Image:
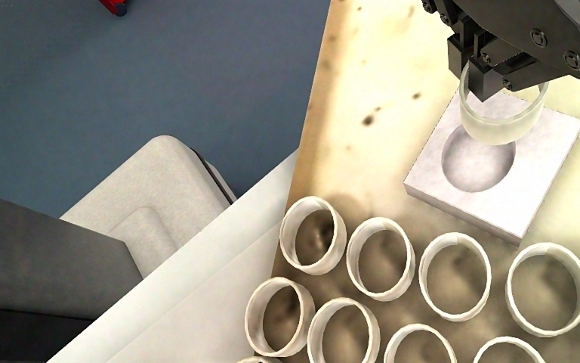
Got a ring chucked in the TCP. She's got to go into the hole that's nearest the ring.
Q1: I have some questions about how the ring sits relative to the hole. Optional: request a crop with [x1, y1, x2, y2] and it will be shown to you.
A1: [360, 10, 580, 230]
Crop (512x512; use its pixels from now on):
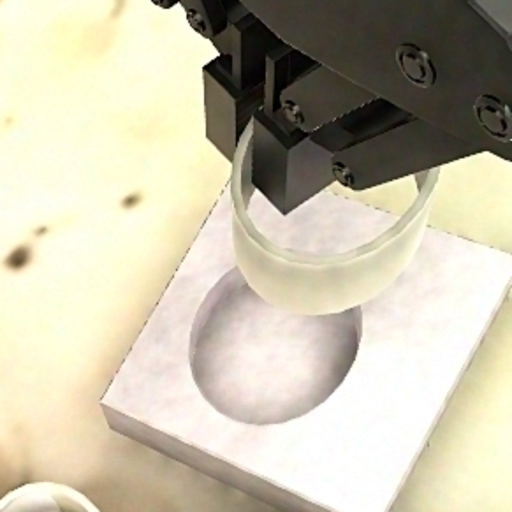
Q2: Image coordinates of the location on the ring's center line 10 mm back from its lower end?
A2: (331, 186)
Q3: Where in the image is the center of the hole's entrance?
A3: (273, 335)
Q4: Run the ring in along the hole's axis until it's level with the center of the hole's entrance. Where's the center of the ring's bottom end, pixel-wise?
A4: (320, 300)
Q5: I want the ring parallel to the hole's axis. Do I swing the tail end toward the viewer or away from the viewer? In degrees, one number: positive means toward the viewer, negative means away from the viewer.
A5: 0
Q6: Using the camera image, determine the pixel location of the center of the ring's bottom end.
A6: (328, 218)
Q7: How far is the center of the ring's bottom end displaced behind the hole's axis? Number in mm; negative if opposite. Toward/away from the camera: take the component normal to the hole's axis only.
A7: 7.1
